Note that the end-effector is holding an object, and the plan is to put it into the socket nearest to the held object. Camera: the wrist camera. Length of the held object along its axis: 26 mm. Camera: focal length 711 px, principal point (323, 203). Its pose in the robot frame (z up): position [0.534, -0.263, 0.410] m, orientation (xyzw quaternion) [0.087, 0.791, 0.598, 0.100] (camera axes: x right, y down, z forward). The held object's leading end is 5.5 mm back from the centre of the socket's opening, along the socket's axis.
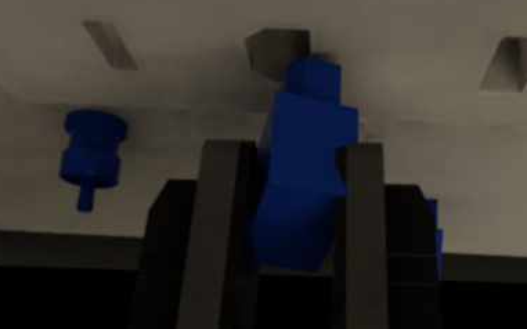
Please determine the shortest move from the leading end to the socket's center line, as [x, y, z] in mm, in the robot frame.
[3.5, -2.8, 0.0]
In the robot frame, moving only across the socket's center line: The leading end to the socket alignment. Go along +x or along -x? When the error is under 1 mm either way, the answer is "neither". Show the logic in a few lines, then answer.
Move right ≈ -4.2 mm, along [-0.94, 0.33, 0.00]
Move to the far side ≈ -1.5 mm, along [0.33, 0.94, 0.00]
x: -4.2 × -0.94 + -1.5 × 0.33 = 3.5 mm
Final answer: +x
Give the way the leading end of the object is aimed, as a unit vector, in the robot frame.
[0.11, 0.32, -0.94]
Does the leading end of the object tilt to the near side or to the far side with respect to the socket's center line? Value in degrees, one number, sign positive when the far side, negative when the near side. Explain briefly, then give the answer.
If it were straight, the object would be seen about 66° from end-on
It's seen about 46° from end-on
Its rear end leans 66 - 46 = 20° to the near side, so its leading end points to the far side
Final answer: 20
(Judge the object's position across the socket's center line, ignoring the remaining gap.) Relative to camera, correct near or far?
Near
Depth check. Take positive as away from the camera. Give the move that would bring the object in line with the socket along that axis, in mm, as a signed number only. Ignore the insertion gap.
-1.5
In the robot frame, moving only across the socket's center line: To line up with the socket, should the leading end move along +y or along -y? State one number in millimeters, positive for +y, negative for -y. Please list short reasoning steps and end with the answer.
Move right ≈ -4.2 mm, along [-0.94, 0.33, 0.00]
Move to the far side ≈ -1.5 mm, along [0.33, 0.94, 0.00]
y: -4.2 × 0.33 + -1.5 × 0.94 = -2.8 mm
Final answer: -2.8
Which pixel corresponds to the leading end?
(302, 95)
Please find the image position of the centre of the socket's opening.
(279, 58)
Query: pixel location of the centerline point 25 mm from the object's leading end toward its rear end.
(294, 224)
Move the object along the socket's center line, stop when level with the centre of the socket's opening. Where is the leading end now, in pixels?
(305, 64)
